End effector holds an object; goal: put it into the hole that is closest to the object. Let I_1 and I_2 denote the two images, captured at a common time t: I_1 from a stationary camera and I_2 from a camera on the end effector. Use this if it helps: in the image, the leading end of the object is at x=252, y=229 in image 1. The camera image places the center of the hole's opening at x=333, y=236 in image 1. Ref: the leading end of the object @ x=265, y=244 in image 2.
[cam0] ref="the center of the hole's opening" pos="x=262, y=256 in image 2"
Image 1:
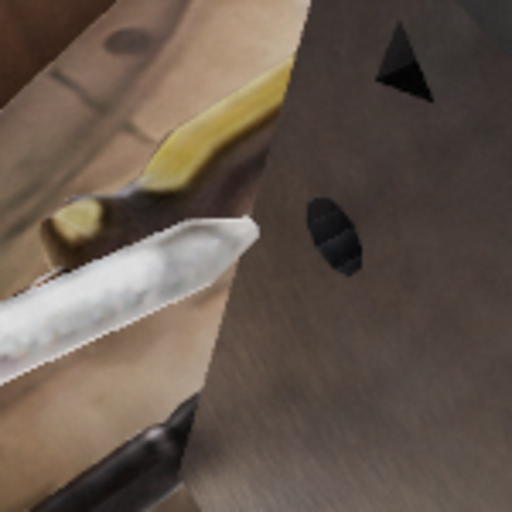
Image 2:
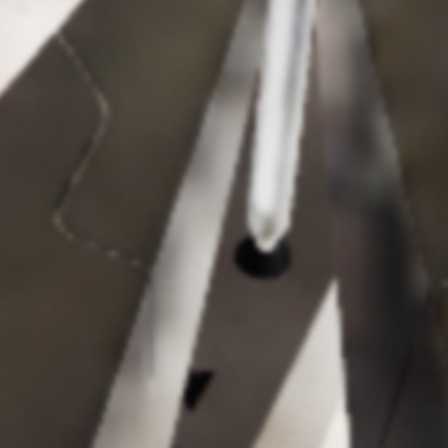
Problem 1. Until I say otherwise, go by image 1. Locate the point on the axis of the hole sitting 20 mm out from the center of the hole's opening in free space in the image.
x=102, y=360

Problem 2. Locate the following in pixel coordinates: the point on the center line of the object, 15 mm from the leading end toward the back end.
x=60, y=312

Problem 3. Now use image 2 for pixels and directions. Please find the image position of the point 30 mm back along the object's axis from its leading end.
x=292, y=43

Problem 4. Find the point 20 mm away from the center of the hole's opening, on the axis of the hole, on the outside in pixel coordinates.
x=278, y=124

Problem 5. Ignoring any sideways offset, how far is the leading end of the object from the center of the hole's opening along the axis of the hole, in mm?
7.2 mm

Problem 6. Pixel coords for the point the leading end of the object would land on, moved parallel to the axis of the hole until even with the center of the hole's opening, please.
x=259, y=290

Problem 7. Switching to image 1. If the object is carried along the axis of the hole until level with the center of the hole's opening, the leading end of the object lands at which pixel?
x=334, y=185

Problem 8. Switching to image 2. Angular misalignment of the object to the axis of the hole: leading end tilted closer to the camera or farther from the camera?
farther

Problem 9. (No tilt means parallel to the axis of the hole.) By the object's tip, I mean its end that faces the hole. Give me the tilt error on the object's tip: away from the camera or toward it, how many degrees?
Away from the camera, 4.6°

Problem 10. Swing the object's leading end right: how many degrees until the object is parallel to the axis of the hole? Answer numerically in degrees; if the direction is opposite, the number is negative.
0.5

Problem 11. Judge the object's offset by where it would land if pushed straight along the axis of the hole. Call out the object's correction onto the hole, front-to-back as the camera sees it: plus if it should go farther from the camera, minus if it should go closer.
+4.6 mm

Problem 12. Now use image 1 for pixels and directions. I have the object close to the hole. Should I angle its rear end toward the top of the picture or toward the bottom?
Bottom
